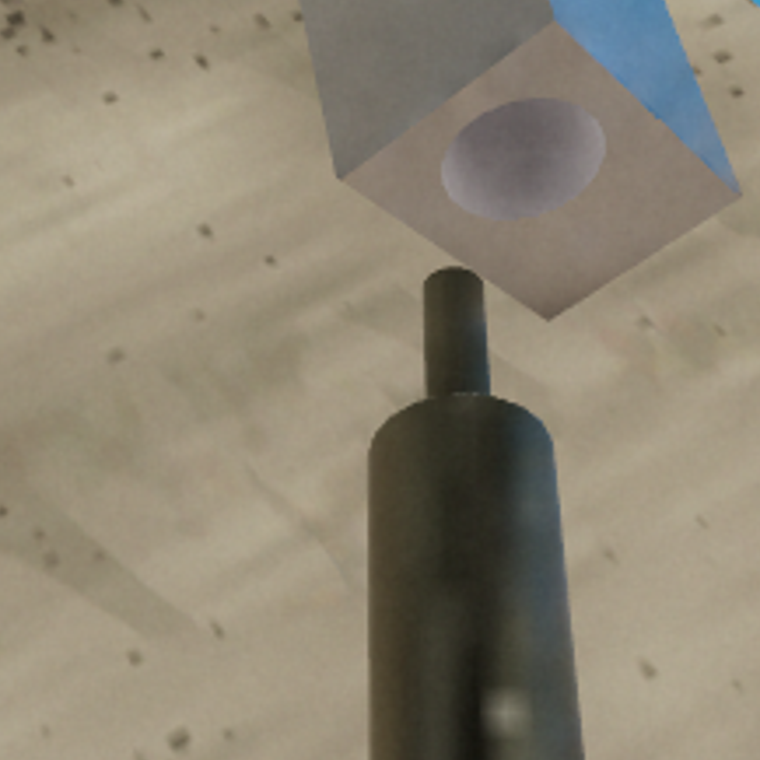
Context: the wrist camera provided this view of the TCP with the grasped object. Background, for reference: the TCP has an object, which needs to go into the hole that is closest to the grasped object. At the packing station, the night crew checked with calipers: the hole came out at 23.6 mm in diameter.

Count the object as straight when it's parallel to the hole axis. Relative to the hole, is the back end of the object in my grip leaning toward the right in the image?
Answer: No

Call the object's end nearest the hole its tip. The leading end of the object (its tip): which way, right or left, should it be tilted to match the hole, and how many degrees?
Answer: Left, 8°

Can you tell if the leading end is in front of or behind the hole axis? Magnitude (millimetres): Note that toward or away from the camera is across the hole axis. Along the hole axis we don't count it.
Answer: In front, 8.5 mm

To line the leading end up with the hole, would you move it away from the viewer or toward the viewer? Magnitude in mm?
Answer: Away, 8.5 mm

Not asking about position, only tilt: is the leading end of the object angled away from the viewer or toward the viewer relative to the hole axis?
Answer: Away

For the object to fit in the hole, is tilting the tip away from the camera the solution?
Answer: No
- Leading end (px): [453, 287]
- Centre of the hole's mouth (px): [524, 161]
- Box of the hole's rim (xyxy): [442, 98, 604, 219]
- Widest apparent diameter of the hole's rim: 167 px
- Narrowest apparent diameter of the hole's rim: 115 px
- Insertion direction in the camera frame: [-0.22, -0.82, 0.52]
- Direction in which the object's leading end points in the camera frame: [-0.07, -0.81, 0.59]
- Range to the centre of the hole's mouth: 21.3 cm
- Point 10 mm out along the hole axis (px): [539, 213]
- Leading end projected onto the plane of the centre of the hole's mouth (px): [417, 146]
